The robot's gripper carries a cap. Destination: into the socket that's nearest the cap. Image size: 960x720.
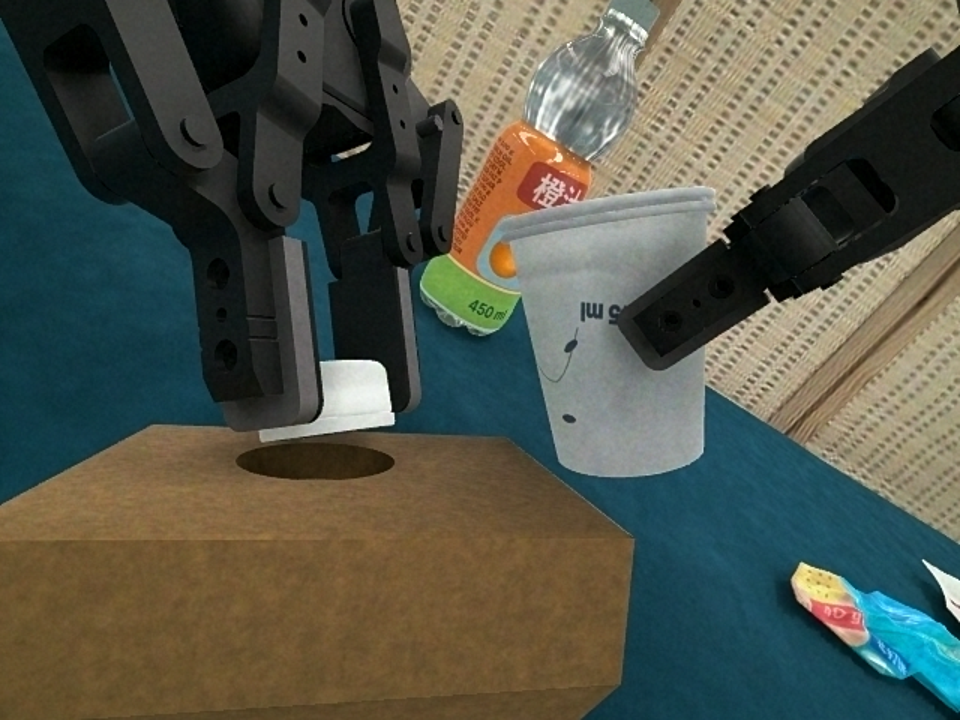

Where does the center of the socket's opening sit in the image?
[318, 459]
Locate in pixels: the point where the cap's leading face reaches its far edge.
[331, 434]
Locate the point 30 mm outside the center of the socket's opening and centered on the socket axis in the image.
[326, 331]
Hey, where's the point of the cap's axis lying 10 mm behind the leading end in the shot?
[325, 393]
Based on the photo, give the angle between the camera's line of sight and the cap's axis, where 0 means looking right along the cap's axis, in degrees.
90
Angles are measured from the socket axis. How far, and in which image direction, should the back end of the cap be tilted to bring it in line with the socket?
10° to the right
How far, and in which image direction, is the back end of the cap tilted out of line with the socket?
10° to the left
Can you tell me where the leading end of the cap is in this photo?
[330, 435]
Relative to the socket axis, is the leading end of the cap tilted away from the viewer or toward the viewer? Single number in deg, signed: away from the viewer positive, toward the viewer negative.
-11
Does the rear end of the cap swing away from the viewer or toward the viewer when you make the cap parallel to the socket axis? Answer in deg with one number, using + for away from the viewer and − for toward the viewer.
-11
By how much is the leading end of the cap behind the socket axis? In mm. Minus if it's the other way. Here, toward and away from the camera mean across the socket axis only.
1.4
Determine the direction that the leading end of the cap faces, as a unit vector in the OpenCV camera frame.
[0.14, 0.99, -0.09]
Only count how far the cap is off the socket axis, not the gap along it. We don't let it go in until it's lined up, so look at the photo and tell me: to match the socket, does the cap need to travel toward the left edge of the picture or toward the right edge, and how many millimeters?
Toward the left edge, 2.4 mm
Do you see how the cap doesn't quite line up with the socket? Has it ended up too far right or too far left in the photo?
It's ended up too far right.
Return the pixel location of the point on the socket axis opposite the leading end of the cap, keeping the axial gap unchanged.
[319, 436]
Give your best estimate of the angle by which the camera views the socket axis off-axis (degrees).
76
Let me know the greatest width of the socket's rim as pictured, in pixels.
160
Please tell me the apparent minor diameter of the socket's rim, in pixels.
38
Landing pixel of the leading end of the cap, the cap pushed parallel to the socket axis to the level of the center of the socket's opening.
[328, 458]
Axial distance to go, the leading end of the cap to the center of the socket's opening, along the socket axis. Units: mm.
5.4 mm
